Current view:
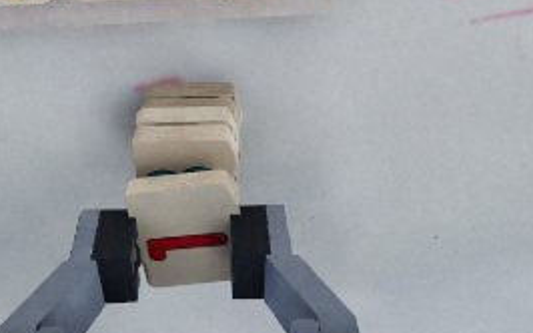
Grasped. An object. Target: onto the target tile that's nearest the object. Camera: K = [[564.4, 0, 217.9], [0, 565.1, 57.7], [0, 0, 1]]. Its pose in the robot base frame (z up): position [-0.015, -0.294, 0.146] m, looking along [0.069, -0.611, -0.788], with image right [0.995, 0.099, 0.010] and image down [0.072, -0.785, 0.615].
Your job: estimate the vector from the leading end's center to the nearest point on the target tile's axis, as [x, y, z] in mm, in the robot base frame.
[-1.2, 3.5, 0.0]
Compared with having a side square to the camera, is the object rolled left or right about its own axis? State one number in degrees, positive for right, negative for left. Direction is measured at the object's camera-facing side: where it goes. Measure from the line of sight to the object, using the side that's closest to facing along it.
-10
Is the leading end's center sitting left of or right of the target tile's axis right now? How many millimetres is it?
Right, 1 mm
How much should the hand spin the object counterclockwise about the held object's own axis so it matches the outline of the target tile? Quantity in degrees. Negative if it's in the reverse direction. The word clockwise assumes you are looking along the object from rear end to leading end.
-6
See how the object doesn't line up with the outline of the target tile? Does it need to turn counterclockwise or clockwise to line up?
clockwise
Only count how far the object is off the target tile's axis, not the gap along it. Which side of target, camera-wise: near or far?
Far.
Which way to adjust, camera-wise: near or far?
Near.
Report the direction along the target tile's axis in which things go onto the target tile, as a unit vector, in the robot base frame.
[0.00, 0.00, -1.00]
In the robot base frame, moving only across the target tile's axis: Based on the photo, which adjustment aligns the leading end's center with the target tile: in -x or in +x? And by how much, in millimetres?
-x, 1 mm
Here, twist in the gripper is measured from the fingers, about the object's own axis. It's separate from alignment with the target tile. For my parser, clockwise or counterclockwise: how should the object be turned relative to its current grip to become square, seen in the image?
clockwise
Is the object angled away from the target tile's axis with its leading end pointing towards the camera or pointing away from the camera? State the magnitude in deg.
Away, 8 degrees
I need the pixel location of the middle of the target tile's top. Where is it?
(187, 185)
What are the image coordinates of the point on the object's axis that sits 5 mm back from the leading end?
(189, 237)
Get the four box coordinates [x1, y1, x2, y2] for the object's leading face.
[125, 167, 248, 271]
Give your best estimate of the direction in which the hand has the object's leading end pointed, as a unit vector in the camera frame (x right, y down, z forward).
[-0.02, -0.50, 0.86]
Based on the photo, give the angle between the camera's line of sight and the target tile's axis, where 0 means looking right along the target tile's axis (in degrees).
51 degrees
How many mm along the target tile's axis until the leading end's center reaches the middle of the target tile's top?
10 mm
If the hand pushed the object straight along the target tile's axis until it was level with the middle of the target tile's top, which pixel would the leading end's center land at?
(191, 193)
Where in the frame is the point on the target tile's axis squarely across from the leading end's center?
(186, 214)
